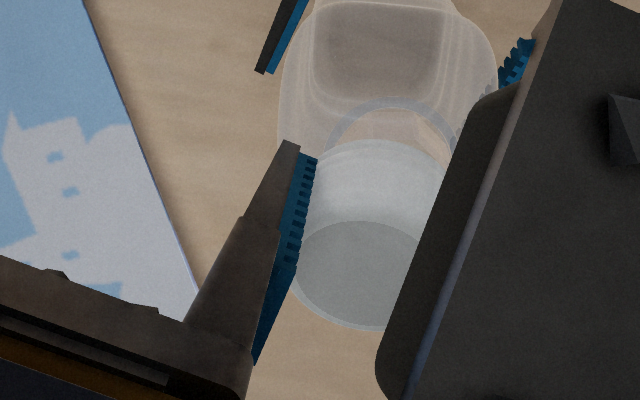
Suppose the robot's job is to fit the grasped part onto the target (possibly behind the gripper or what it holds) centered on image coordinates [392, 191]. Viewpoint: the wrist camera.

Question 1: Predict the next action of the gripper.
Tilt the grasped part's back end 9 degrees right and 17 degrees towards the camera, pivoting on its leading end. Move the grasped part 2.8 mm right and 2.3 mm away from the camera. Then guide it straight on.
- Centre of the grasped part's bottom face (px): (379, 200)
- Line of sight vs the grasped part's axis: 39 degrees
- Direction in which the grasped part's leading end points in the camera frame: [0.17, -0.62, 0.76]
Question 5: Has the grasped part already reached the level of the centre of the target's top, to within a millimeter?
No
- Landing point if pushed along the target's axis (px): (378, 182)
